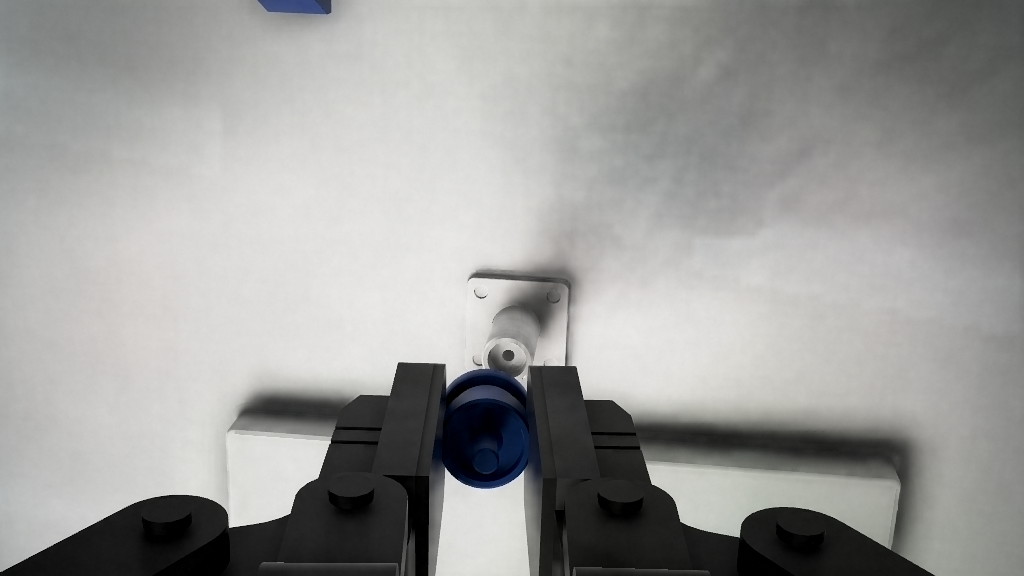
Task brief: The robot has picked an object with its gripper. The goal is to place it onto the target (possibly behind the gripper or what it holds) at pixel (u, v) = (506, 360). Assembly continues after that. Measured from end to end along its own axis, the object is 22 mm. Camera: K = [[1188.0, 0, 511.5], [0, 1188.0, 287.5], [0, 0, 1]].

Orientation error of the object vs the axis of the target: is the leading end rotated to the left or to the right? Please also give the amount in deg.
Left, 5°

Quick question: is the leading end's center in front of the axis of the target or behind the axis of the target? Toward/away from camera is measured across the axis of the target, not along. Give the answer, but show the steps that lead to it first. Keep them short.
Leading end at (485, 413), target at (506, 360)
Gap along the axis ≈ 13.8 mm
Pushed straight on, it lands at (496, 378)
Its miss has a component of 20.3 px away from the viewer
Scale that way ≈ 5.75 px/mm
Offset = 20.3 / 5.75 = 3.5 mm
So: Behind

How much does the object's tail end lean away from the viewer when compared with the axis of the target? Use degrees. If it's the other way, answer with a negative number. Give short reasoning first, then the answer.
If it were straight, the object would be seen about 25° from end-on
It's seen about 17° from end-on
Its tail end leans 25 - 17 = 8° toward the viewer, so its leading end points away from the viewer
So: -8
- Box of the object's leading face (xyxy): [438, 367, 532, 458]
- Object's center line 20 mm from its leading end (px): (485, 457)
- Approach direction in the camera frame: [0.10, -0.31, 0.95]
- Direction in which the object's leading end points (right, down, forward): [-0.02, -0.19, 0.98]
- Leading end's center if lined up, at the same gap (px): (497, 394)
